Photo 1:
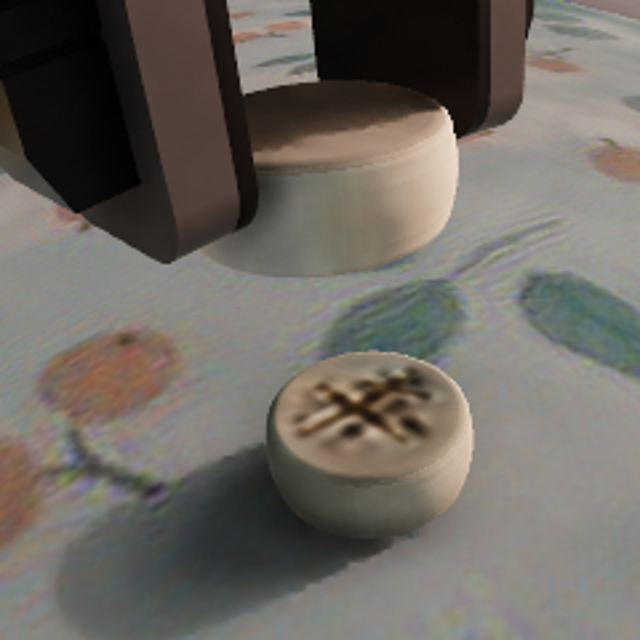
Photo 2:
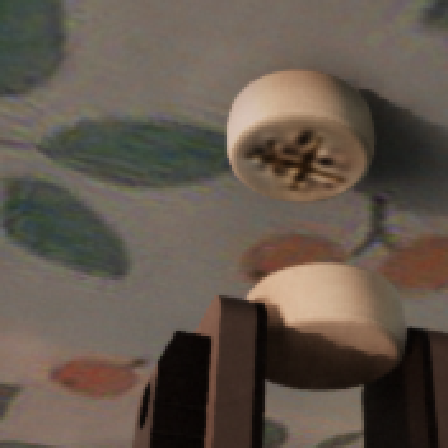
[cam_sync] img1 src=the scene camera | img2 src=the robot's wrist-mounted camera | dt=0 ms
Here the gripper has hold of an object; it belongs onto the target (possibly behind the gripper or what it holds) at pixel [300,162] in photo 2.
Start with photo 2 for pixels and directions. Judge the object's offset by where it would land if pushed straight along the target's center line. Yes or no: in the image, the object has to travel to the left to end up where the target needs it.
Yes
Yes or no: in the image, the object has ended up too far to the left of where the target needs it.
No
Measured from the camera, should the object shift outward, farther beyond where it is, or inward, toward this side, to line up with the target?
Inward
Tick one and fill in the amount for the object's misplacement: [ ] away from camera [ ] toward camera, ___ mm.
Away from camera, 2 mm
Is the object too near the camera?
No
